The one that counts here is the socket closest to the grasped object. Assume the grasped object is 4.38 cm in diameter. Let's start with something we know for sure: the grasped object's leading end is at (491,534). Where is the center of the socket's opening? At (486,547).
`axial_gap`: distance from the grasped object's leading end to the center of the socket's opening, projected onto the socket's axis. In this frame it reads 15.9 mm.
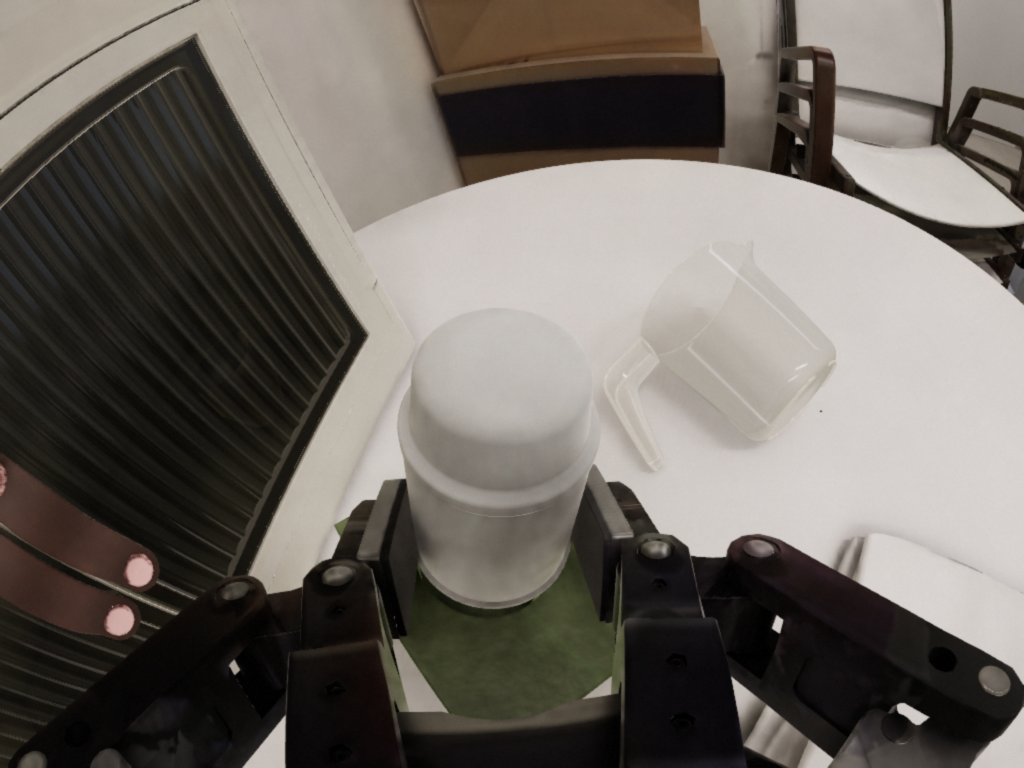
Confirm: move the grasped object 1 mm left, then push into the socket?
No. Tilt the grasped object's back end 8° down in the image, pivoting on its leading end. Then make that move, and slide it straight in.
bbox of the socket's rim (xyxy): [414, 481, 556, 617]
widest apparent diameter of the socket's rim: 143 px
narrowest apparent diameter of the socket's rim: 135 px
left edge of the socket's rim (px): (414,543)
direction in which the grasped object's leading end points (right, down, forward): [-0.08, 0.66, 0.75]
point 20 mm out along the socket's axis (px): (490,529)
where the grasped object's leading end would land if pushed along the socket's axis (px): (487,548)
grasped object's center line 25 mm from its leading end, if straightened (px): (498,506)
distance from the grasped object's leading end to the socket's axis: 1 mm
